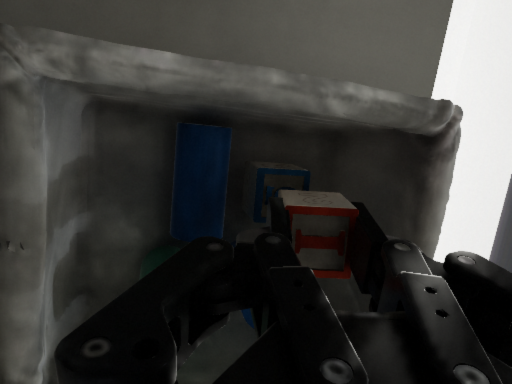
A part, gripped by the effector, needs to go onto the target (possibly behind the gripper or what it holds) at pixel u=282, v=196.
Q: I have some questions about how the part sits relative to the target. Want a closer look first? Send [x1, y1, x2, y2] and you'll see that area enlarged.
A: [230, 130, 390, 290]
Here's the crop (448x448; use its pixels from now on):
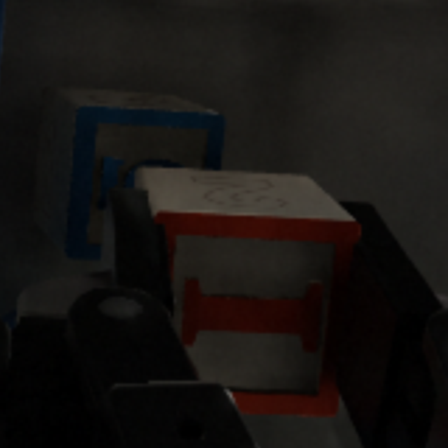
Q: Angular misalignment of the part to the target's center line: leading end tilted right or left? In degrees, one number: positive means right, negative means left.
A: 12
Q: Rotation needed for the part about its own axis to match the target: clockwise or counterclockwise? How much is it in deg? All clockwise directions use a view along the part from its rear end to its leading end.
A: 2° clockwise
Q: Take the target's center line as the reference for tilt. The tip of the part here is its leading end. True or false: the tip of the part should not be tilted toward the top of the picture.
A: True
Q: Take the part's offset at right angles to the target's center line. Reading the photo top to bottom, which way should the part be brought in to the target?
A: Toward the top
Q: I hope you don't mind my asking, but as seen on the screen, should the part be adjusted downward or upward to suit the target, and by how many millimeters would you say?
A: Upward, 6.9 mm
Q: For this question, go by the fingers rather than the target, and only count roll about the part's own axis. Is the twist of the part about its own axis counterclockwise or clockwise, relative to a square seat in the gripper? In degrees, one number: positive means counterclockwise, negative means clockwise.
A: 0
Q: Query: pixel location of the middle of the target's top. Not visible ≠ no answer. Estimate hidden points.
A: [146, 186]
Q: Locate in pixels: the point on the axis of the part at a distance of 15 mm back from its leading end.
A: [230, 285]
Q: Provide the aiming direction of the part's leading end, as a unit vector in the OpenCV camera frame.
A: [-0.03, -0.22, 0.97]
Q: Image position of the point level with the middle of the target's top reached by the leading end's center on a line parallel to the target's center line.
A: [165, 220]
